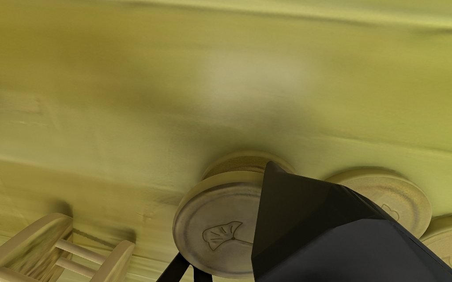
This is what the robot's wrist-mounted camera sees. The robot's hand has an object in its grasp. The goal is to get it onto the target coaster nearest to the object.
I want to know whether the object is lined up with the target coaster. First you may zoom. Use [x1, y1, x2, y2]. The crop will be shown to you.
[140, 62, 360, 282]
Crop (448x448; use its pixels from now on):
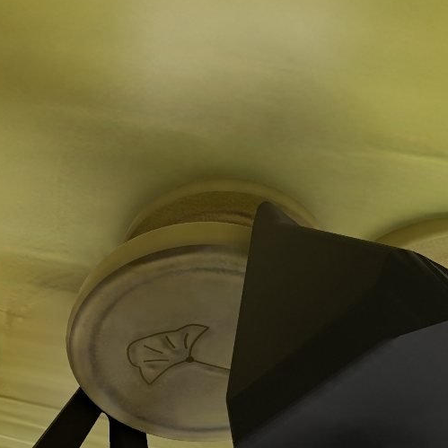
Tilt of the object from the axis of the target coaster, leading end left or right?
Left
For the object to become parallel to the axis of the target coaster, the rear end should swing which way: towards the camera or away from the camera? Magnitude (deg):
0°
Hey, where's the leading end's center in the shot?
[202, 330]
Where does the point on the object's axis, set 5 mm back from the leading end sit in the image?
[203, 344]
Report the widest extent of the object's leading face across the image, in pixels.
259 px
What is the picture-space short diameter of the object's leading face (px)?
194 px
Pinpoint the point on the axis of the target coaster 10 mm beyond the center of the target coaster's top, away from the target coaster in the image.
[224, 307]
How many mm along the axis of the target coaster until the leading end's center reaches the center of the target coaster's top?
20 mm
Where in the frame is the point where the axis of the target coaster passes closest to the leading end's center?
[224, 332]
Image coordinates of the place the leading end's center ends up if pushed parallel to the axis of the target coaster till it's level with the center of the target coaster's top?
[205, 284]
